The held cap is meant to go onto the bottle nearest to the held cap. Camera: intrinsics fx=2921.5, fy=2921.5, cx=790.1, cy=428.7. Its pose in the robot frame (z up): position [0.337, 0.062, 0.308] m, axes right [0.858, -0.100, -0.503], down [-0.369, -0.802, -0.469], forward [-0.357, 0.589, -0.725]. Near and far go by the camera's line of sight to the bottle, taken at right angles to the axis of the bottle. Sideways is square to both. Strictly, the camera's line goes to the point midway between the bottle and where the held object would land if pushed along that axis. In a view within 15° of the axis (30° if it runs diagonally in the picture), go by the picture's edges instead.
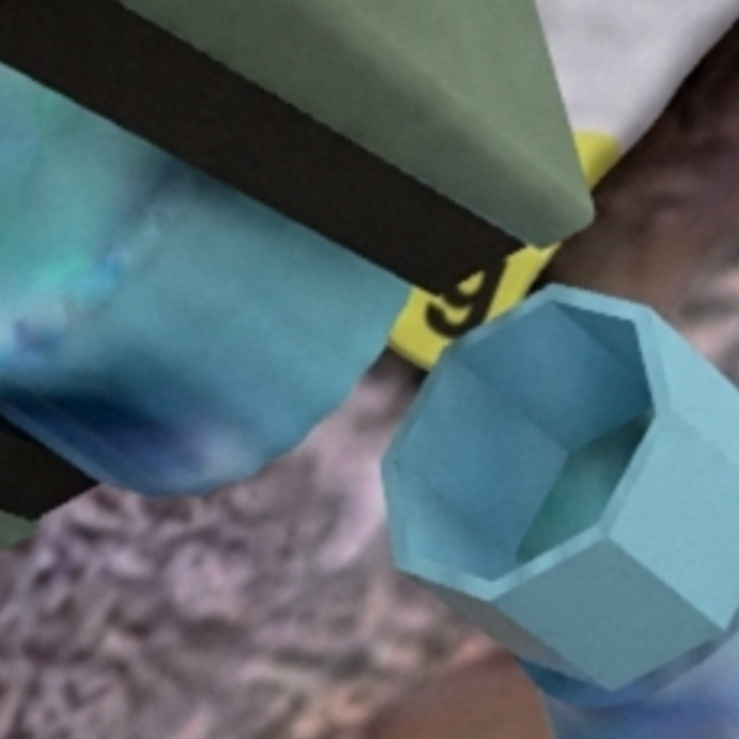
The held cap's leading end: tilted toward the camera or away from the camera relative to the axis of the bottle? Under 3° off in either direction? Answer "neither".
neither
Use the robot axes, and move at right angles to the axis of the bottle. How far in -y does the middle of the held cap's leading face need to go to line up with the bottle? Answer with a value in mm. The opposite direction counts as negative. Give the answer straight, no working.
0
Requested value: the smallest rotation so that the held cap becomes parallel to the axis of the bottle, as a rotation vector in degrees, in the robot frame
[0, 1, 0]
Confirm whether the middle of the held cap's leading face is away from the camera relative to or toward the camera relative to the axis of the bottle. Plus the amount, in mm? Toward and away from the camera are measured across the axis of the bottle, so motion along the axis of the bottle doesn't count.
away, 3 mm
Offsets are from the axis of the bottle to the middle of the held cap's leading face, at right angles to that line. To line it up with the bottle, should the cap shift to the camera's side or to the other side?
the camera's side
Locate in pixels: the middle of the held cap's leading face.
(246, 293)
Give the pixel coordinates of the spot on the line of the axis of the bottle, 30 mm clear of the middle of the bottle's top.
(262, 225)
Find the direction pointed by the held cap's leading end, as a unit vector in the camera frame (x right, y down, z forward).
[0.52, 0.46, 0.72]
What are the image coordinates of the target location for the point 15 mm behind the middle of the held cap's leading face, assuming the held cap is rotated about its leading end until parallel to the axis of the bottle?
(96, 175)
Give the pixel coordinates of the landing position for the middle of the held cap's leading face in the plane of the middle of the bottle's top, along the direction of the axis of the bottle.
(464, 465)
